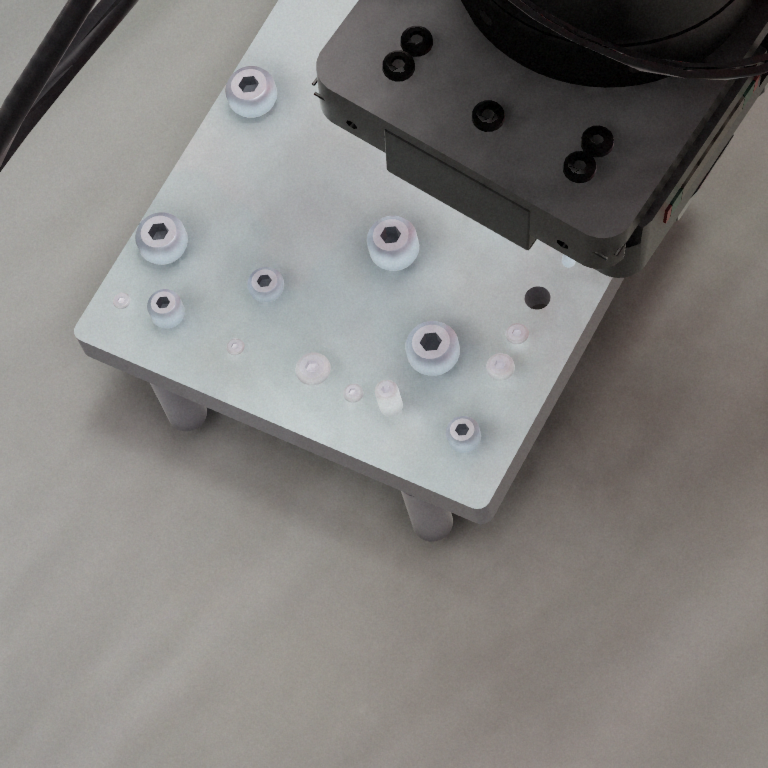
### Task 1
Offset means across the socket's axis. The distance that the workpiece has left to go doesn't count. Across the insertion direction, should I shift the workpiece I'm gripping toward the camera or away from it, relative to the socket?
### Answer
I should shift it toward the camera.
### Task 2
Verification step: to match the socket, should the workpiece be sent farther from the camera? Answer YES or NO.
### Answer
NO
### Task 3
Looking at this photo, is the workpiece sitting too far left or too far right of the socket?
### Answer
It's sitting too far right.
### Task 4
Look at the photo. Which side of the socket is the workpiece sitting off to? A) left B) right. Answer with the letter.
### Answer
B
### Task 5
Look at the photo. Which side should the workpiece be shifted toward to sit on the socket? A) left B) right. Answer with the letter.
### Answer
A
